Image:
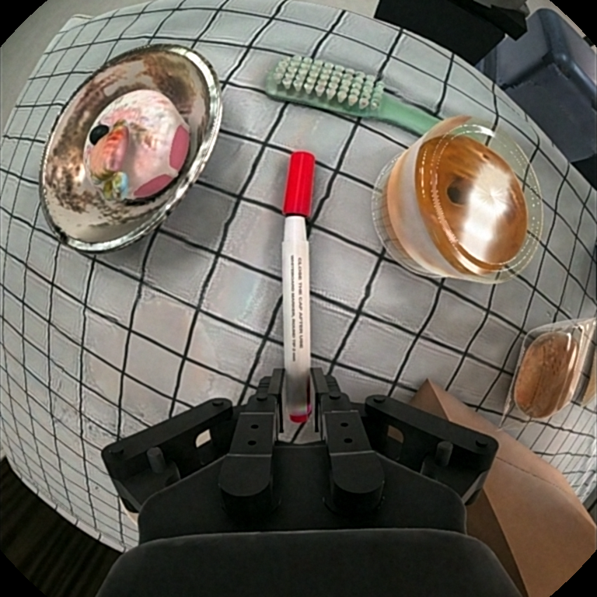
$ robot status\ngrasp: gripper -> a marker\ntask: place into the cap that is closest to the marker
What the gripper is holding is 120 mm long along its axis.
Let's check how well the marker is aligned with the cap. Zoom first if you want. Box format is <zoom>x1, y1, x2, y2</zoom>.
<zoom>250, 180, 370, 300</zoom>
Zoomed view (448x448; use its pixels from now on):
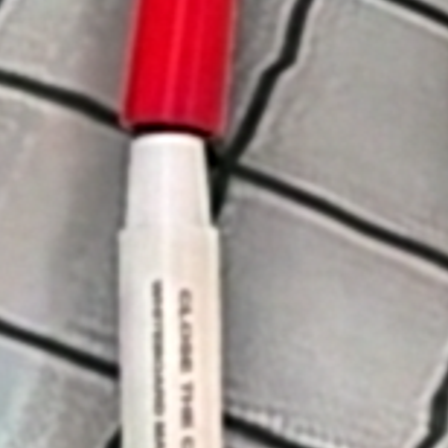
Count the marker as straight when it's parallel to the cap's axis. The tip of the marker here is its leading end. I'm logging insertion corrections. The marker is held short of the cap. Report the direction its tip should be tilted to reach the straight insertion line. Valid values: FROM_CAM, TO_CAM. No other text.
TO_CAM
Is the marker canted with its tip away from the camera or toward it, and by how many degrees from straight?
Tip away from the camera, 7.4°
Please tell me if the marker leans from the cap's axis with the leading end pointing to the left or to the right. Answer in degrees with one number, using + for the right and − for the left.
-7.1
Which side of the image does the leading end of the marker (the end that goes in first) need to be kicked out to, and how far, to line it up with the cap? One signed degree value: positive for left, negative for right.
-7.1°
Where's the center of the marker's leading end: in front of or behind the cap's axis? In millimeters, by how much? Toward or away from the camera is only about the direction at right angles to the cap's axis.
Hard to tell from this view: probably between 10.0 mm in front and 4.0 mm behind. I'd look again from closer, or from another side.
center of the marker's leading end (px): [167, 141]
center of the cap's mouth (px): [171, 130]
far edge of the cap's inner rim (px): [170, 136]
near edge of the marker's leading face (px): [167, 132]
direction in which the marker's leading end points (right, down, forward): [-0.02, -1.00, -0.04]
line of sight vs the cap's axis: 81.8°
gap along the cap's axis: 2.1 mm
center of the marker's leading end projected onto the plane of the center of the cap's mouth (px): [168, 128]
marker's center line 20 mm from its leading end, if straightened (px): [152, 271]
